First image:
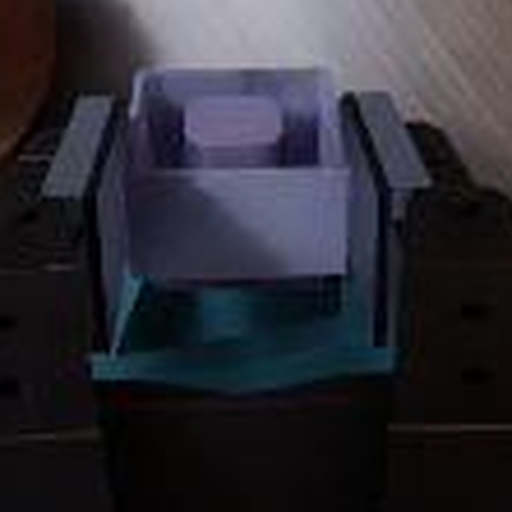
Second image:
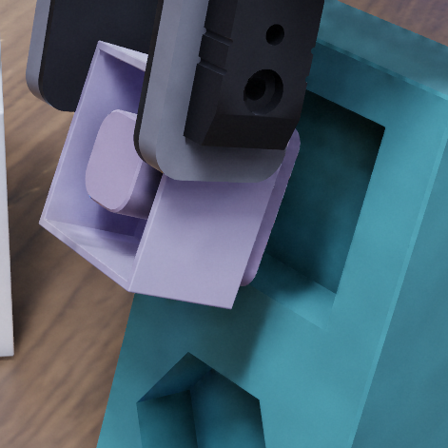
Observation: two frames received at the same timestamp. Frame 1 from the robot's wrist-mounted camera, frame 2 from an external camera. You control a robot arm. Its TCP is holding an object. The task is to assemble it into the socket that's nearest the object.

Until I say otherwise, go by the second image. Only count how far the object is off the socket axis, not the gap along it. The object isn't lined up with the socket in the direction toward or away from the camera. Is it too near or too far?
Too far
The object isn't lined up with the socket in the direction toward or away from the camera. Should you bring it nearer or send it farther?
Nearer
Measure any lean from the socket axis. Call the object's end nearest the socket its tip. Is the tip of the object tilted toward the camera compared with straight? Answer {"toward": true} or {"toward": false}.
{"toward": true}
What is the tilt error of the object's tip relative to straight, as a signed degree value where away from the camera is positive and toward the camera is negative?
-10°
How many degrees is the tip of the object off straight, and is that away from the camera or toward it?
10°, toward the camera
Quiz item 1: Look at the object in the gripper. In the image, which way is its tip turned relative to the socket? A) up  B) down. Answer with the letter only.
B
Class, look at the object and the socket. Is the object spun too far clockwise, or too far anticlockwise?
anticlockwise
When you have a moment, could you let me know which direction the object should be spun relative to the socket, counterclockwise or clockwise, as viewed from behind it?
Clockwise
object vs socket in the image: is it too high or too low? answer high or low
high
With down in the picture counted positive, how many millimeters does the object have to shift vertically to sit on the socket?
1 mm
